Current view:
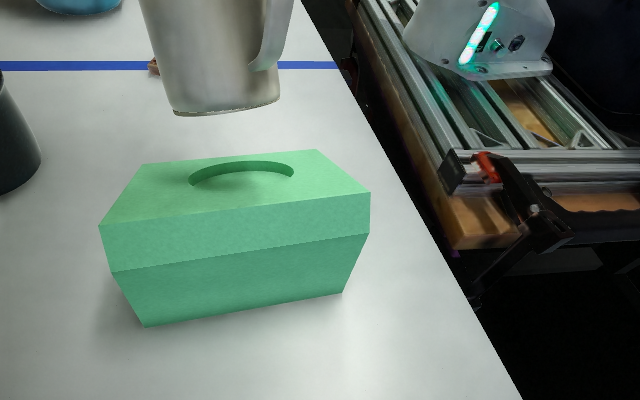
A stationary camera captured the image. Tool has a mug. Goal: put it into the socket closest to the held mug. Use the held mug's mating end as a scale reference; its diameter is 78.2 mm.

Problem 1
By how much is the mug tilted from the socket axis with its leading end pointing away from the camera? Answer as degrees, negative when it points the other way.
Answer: 2
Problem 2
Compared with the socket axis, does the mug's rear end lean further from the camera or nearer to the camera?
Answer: nearer
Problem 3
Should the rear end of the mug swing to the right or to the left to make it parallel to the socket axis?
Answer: right
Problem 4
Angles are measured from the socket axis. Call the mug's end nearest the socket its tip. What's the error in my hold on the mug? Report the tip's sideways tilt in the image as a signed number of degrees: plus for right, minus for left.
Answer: 6°
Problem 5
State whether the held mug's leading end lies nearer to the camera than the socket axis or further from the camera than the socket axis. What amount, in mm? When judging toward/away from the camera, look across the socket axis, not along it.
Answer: Unclear from this view: probably between 14.0 mm nearer and 2.0 mm nearer. A closer look or another angle would help.
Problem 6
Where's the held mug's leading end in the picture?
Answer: (228, 104)
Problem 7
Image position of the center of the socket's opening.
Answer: (242, 173)
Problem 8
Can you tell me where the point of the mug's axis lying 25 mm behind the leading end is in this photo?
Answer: (220, 68)
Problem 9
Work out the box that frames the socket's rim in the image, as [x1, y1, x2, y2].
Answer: [187, 160, 293, 191]
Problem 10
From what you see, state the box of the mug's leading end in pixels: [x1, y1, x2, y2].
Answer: [174, 95, 279, 117]
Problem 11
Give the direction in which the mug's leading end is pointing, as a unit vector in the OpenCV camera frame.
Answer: [0.11, 0.90, 0.42]
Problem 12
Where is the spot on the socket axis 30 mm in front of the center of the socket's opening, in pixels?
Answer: (238, 136)
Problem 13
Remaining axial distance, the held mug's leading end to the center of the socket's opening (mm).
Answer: 54.7 mm
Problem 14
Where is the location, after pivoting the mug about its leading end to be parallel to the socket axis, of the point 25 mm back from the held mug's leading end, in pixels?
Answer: (224, 68)
